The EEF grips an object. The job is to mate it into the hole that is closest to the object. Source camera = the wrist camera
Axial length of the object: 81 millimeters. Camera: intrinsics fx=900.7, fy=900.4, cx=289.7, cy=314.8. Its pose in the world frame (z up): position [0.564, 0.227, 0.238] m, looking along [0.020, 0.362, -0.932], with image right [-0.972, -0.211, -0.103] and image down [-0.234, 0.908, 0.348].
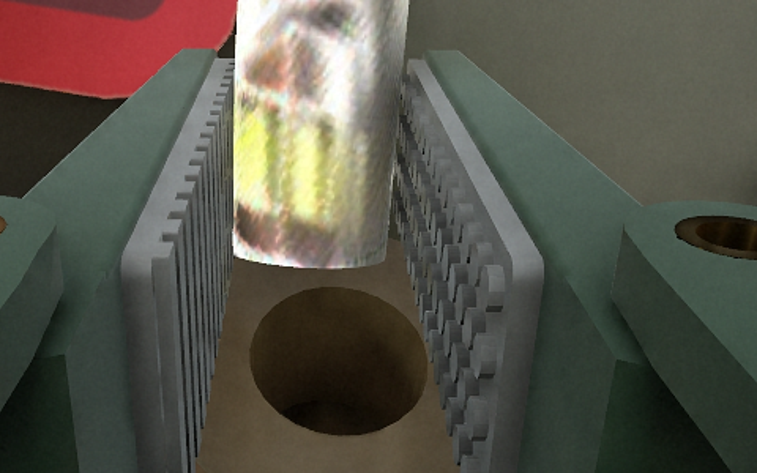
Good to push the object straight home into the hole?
No. Swing the object's back end 38° toward the viewer, pivoting on its leading end. Move the object 5.7 mm to the right and 0.7 mm away from the viewer. Then push it straight in.
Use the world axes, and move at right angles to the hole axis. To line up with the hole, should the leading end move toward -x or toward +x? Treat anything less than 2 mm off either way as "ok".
-x
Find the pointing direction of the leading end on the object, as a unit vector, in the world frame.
[-0.17, 0.98, 0.13]
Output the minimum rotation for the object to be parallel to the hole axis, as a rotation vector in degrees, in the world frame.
[-38, -6, -3]
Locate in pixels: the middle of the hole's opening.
(338, 356)
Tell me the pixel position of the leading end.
(305, 254)
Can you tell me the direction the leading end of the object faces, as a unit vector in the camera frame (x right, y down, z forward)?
[-0.06, 0.97, 0.23]
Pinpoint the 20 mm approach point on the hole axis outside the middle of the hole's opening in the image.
(348, 266)
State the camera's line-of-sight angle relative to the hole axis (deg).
36
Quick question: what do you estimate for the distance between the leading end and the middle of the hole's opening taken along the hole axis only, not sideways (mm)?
22.4
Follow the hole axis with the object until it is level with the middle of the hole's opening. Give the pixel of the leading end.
(299, 356)
